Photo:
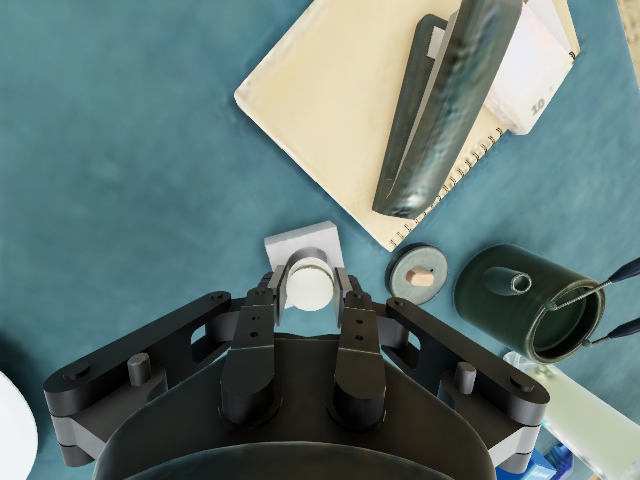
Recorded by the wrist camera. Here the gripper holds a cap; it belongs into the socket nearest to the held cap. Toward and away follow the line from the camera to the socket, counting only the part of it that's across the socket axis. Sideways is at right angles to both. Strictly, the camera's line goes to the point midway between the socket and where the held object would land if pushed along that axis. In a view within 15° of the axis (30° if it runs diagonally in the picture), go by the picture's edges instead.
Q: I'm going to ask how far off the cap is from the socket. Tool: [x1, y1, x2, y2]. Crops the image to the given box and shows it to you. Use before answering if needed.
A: [260, 200, 360, 300]
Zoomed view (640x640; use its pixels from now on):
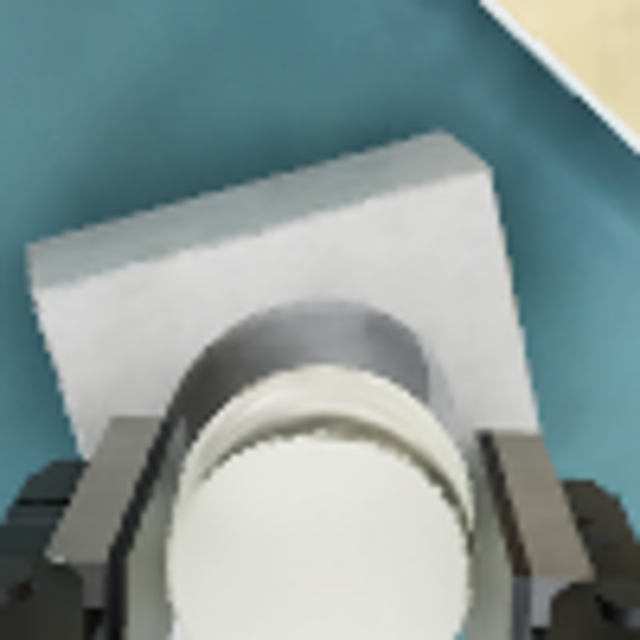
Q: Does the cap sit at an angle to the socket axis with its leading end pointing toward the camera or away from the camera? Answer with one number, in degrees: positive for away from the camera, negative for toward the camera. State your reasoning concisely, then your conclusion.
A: Leading end at (324, 497)
10 mm back along its center line: (323, 536)
If it were straight, that would be at (344, 540)
The difference has a component of 11.4 px toward the camera
At about 8.58 px/mm, that's 11.4 / 8.58 = 1.3 mm
Its back end leans asin(1.3 / 10) = 7° that way, so its leading end points away from the camera
Answer: 7
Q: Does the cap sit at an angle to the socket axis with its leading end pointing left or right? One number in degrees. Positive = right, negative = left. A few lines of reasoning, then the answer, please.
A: Leading end at (324, 497)
10 mm back along its center line: (323, 536)
If it were straight, that would be at (344, 540)
The difference has a component of 17.8 px left
At about 9.86 px/mm, that's 17.8 / 9.86 = 1.8 mm
Its back end leans asin(1.8 / 10) = 10° that way, so its leading end points right
Answer: 10
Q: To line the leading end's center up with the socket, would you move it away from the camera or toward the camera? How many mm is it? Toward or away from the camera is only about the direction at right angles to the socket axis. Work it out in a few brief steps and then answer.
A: Leading end at (324, 497), socket at (312, 440)
Gap along the axis ≈ 6.1 mm
Pushed straight in, it lands at (313, 473)
Its miss has a component of 29.9 px away from the camera
Scale that way ≈ 8.02 px/mm
Offset = 29.9 / 8.02 = 3.7 mm
Answer: Toward, 3.7 mm
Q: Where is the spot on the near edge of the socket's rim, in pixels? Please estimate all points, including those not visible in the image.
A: (252, 314)
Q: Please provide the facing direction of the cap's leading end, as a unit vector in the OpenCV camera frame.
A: [-0.02, -0.25, 0.97]
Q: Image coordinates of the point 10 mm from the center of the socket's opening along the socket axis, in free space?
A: (330, 479)
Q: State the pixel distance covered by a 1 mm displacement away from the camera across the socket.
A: 8.1
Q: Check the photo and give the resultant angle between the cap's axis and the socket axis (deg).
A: 13°
